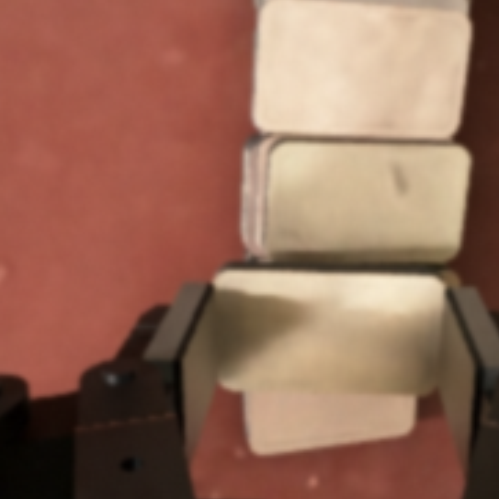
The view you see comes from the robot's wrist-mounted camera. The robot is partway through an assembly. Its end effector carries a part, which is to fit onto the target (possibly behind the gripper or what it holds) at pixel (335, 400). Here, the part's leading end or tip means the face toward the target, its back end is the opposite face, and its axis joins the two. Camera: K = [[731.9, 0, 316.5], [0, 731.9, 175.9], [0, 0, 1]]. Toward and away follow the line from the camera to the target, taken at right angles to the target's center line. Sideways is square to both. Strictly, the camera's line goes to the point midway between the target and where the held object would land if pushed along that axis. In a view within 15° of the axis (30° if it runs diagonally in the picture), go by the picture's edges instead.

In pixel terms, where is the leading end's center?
(328, 323)
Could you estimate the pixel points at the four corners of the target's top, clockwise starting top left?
(248, 361), (419, 343), (414, 435), (249, 458)
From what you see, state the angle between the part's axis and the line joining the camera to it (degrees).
30.3°
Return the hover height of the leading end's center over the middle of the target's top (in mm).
34.3 mm
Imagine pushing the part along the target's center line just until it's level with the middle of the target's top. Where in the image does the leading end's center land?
(293, 265)
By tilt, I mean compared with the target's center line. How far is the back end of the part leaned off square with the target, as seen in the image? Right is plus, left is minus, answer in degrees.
-15.7°
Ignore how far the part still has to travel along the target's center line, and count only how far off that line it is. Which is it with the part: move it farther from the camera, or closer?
Move it farther from the camera, 41.7 mm.
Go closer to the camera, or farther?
Farther.
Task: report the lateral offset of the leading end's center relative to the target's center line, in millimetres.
42.3 mm
